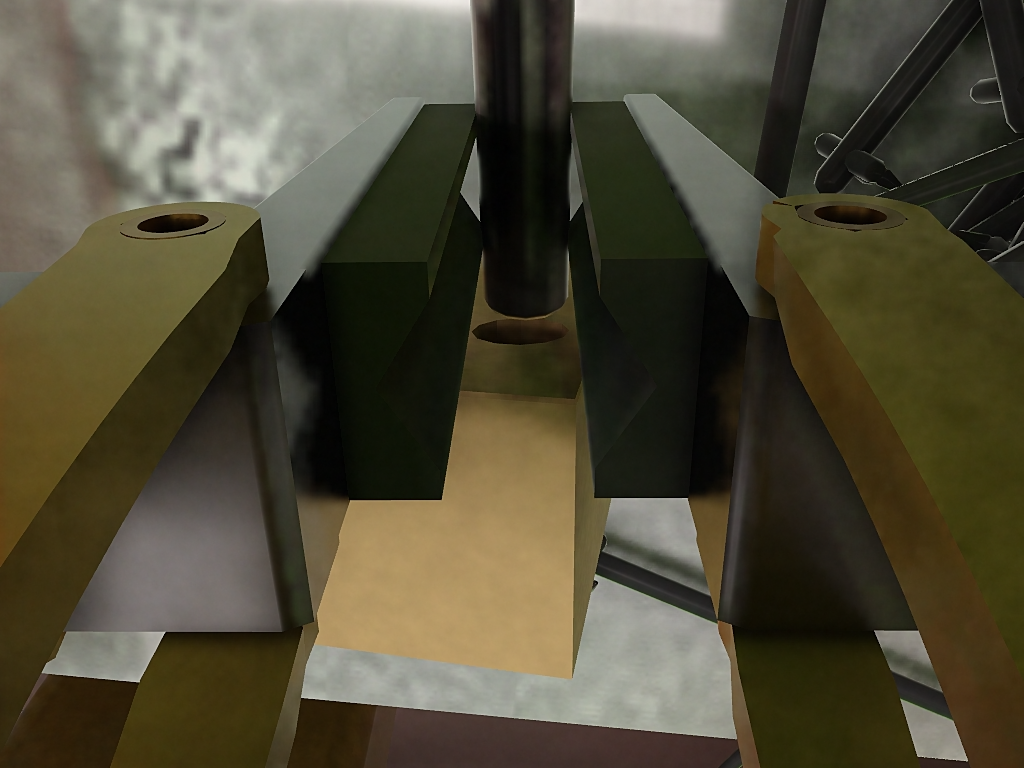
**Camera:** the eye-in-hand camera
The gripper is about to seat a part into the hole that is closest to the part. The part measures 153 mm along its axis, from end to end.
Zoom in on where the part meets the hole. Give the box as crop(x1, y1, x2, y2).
crop(350, 70, 700, 420)
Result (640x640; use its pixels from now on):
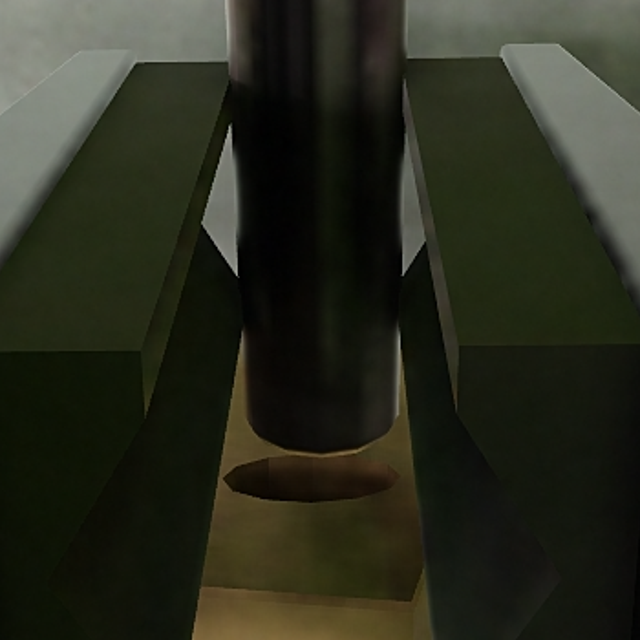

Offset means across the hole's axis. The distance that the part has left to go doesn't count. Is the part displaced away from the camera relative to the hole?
Yes

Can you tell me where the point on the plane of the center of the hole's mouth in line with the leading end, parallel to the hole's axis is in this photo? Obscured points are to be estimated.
[322, 469]

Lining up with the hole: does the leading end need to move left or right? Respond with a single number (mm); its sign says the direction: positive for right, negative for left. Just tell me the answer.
-0.9

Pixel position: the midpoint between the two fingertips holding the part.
[319, 198]

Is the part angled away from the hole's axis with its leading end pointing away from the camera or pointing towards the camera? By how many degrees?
away, 15°

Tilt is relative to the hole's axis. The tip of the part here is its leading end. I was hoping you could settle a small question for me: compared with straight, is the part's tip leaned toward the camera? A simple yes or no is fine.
No

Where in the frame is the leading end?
[321, 430]

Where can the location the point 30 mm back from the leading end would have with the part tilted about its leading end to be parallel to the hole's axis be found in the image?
[318, 53]

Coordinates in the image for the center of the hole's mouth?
[311, 477]
